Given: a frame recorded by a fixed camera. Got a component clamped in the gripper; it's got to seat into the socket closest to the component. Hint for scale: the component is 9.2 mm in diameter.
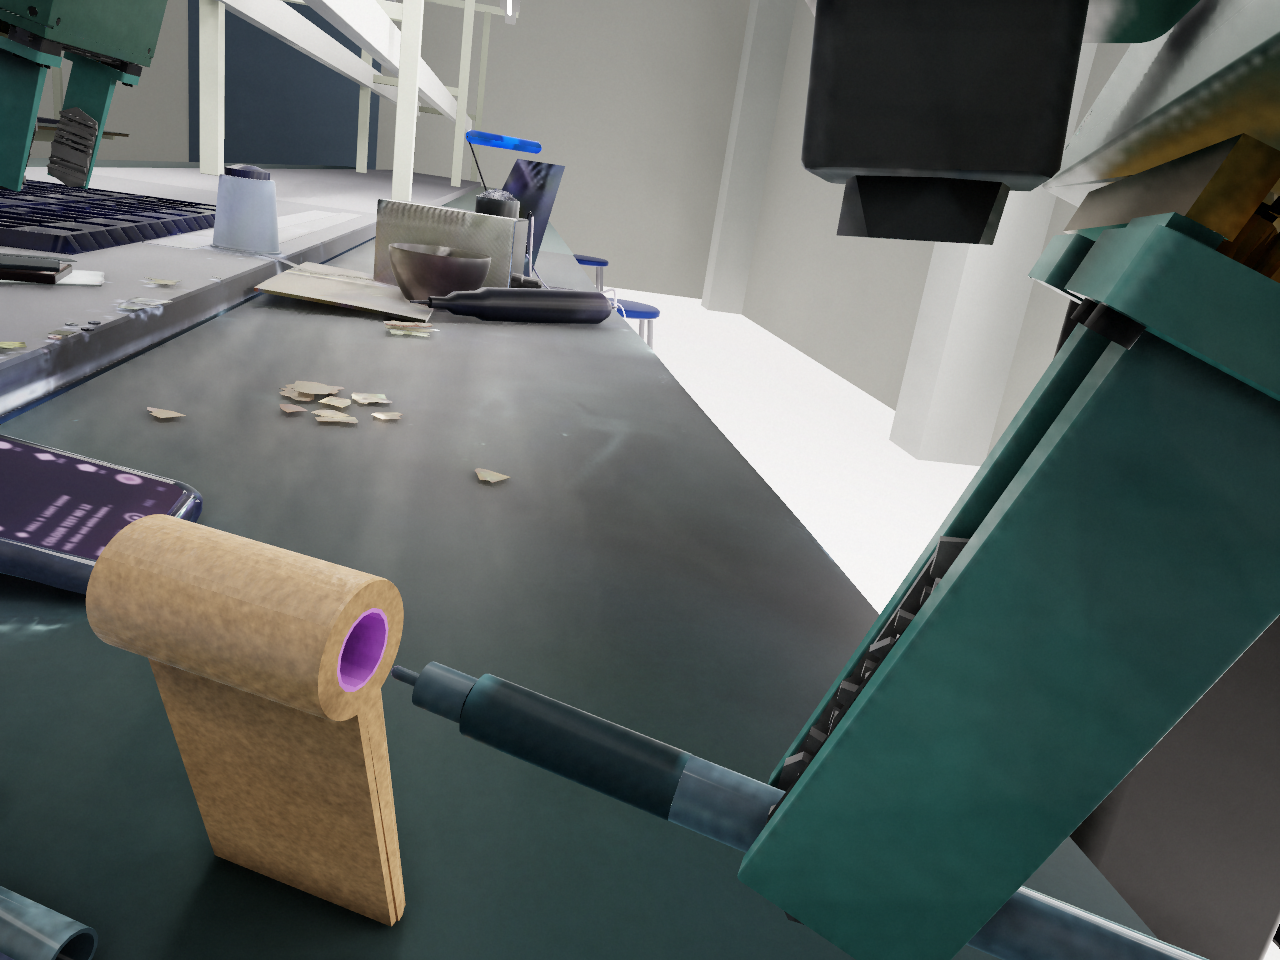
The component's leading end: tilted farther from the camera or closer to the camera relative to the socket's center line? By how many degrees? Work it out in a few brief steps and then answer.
If it were straight, the component would be seen about 64° from end-on
It's seen about 67° from end-on
Its tail end leans 67 - 64 = 3° farther from the camera, so its leading end points closer to the camera
So: closer, 3 degrees

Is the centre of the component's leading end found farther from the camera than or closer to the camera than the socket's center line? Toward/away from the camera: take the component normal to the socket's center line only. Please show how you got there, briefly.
Leading end at x=392, y=670, socket at x=363, y=649
Gap along the axis ≈ 6.3 mm
Pushed straight in, it lands at x=355, y=658
Its miss has a component of 4.8 px closer to the camera
Scale that way ≈ 3.25 px/mm
Offset = 4.8 / 3.25 = 1.5 mm
So: closer

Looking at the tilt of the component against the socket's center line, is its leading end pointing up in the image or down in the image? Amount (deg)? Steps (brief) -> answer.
Leading end at x=392, y=670
50 mm back along its center line: x=712, y=800
If it were straight, that would be at x=718, y=775
The difference has a component of 26.4 px down in the image
At about 7.81 px/mm, that's 26.4 / 7.81 = 3.4 mm
Its tail end leans asin(3.4 / 50) = 4° that way, so its leading end points up in the image
So: up, 4 degrees

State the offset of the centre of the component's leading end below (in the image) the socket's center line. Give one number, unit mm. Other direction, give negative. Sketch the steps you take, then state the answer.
Leading end at x=392, y=670, socket at x=363, y=649
Gap along the axis ≈ 6.3 mm
Pushed straight in, it lands at x=355, y=658
Its miss has a component of 10.7 px down in the image
Scale that way ≈ 6.93 px/mm
Offset = 10.7 / 6.93 = 1.5 mm
So: 1.5

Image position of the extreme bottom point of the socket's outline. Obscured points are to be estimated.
x=349, y=687

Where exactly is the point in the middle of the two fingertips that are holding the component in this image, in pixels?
x=838, y=870

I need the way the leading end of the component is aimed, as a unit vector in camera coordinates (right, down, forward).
[-0.92, -0.30, 0.23]

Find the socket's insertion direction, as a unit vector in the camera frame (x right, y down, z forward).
[-0.94, -0.22, 0.26]
